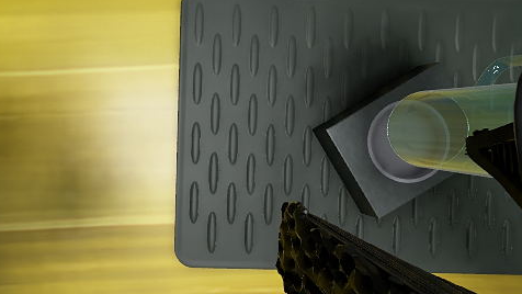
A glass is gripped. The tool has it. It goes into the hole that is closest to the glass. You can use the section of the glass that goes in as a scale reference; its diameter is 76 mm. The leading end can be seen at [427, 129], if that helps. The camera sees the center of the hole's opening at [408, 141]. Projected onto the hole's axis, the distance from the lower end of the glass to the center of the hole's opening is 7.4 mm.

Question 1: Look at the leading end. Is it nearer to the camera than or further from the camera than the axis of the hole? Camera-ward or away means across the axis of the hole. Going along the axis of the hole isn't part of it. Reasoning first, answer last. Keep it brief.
Leading end at [427, 129], hole at [408, 141]
Gap along the axis ≈ 7.4 mm
Pushed straight in, it lands at [421, 129]
Its miss has a component of 11.8 px further from the camera
Scale that way ≈ 0.99 px/mm
Offset = 11.8 / 0.99 = 11.9 mm
=> Further
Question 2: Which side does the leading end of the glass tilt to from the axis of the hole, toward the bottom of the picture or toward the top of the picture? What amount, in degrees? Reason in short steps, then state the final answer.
Leading end at [427, 129]
50 mm back along its center line: [472, 130]
If it were straight, that would be at [478, 129]
The difference has a component of 1.2 px toward the bottom of the picture
At about 1.18 px/mm, that's 1.2 / 1.18 = 1.0 mm
Its tail end leans asin(1.0 / 50) = 1° that way, so its leading end points toward the top of the picture
=> Up, 1 degree
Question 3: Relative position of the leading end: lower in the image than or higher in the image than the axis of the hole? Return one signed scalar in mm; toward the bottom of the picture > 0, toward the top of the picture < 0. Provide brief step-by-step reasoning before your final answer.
Leading end at [427, 129], hole at [408, 141]
Gap along the axis ≈ 7.4 mm
Pushed straight in, it lands at [421, 129]
Its miss has a component of 12.5 px toward the top of the picture
Scale that way ≈ 0.99 px/mm
Offset = 12.5 / 0.99 = 12.6 mm
=> -12.6
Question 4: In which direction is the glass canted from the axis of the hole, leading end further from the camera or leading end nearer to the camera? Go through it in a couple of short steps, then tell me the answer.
If it were straight, the glass would be seen about 41° from end-on
It's seen about 36° from end-on
Its tail end leans 41 - 36 = 5° nearer to the camera, so its leading end points further from the camera
=> Further
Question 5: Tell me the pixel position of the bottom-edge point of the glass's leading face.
[425, 167]
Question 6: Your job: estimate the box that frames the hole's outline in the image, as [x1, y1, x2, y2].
[370, 103, 446, 179]
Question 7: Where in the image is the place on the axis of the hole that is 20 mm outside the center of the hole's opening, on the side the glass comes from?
[426, 142]
